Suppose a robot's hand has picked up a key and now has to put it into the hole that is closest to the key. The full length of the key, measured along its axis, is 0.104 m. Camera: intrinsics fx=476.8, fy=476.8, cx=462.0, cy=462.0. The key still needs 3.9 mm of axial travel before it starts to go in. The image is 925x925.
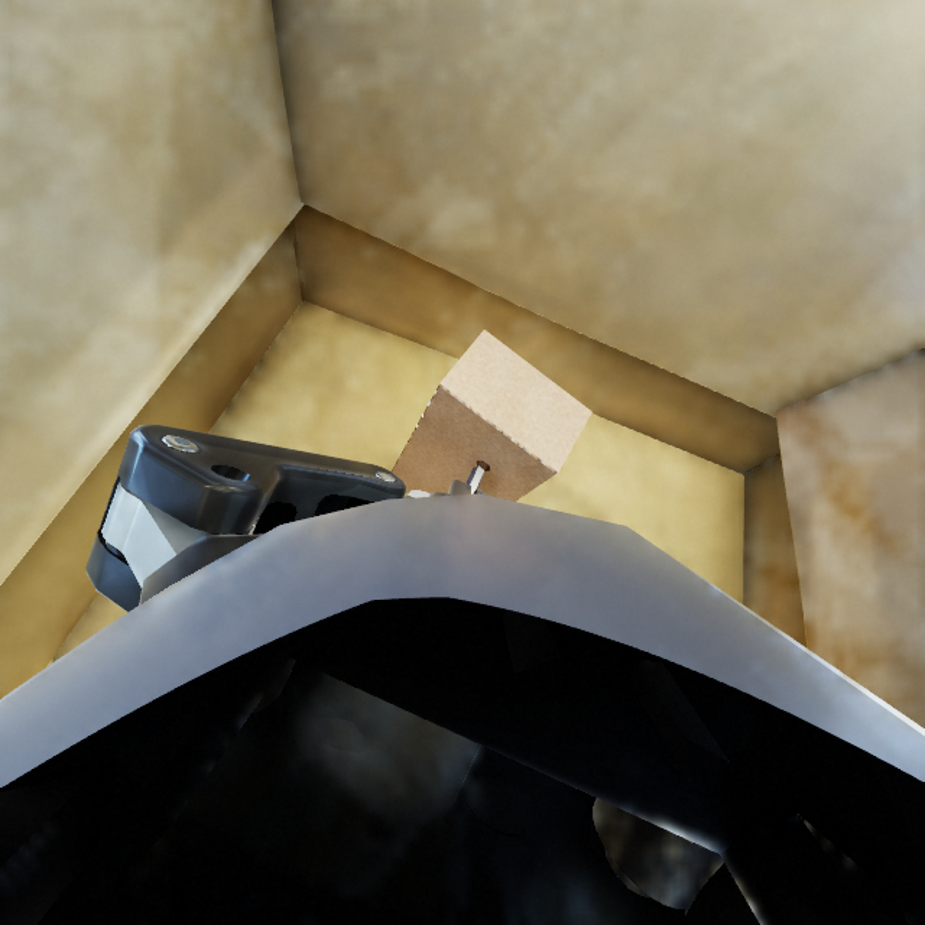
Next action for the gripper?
Tilt the key's tail end 7.6° left and 12.1° away from the camera, pivoting on its leading end. Move the key 1.6 mm away from the camera. Then push it straight in.
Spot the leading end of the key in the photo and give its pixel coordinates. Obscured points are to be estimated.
(479, 470)
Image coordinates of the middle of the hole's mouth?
(483, 465)
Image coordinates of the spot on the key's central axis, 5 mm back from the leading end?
(475, 479)
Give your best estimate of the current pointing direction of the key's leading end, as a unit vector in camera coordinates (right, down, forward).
[0.33, -0.68, 0.65]
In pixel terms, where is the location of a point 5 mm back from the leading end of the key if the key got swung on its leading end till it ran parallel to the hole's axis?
(472, 480)
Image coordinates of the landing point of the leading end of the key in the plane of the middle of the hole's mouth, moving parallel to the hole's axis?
(483, 463)
